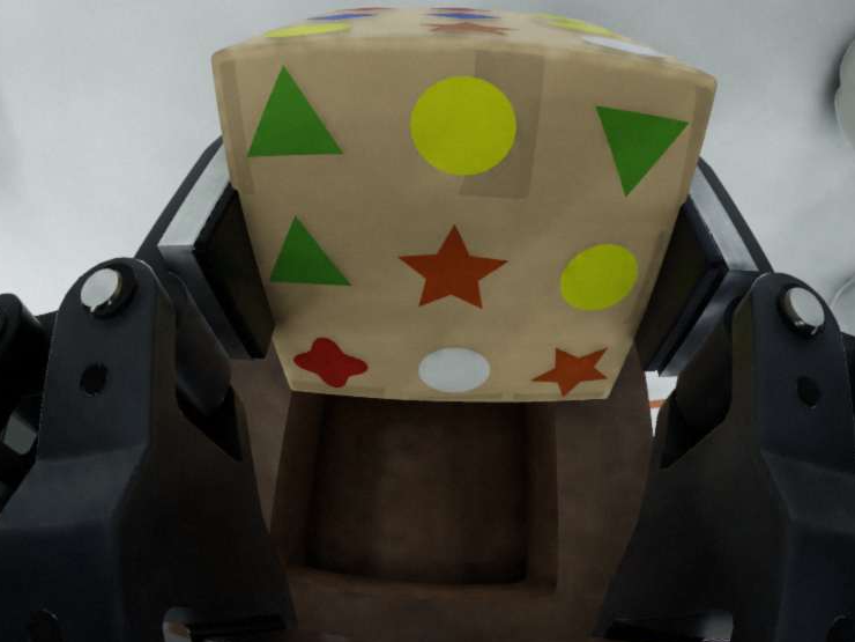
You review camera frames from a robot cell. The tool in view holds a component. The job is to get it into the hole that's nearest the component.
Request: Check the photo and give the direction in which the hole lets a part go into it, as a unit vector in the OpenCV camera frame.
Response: [-0.02, 0.54, 0.84]
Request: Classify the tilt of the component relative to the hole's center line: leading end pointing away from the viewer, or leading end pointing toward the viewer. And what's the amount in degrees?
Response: Toward, 20°
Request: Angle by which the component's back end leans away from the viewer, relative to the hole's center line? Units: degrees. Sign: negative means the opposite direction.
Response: +20
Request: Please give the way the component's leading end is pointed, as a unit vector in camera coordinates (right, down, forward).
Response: [-0.03, 0.79, 0.61]
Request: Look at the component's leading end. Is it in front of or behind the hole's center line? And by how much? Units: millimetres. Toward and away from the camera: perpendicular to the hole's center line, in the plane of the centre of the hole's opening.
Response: Behind, 30 mm
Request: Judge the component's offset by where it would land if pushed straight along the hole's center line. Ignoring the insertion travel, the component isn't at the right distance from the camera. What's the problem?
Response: It's too far from the camera.
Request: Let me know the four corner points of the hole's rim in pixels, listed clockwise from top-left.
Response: (301, 327), (549, 340), (557, 597), (264, 579)
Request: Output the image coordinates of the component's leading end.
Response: (449, 301)
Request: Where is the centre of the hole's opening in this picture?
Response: (417, 460)
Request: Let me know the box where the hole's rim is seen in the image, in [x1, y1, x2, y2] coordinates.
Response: [264, 327, 557, 597]
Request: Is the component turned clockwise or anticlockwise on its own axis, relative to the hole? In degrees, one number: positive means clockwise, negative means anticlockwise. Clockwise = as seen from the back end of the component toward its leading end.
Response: -1
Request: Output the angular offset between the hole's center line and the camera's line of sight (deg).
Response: 9°
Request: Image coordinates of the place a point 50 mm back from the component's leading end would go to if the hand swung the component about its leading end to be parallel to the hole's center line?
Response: (467, 88)
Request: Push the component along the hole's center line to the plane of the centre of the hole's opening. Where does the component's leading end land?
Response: (446, 333)
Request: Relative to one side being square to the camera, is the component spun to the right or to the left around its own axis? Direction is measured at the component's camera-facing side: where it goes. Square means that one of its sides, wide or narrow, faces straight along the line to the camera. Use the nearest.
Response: Right
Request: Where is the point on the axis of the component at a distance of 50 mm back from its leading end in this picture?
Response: (463, 45)
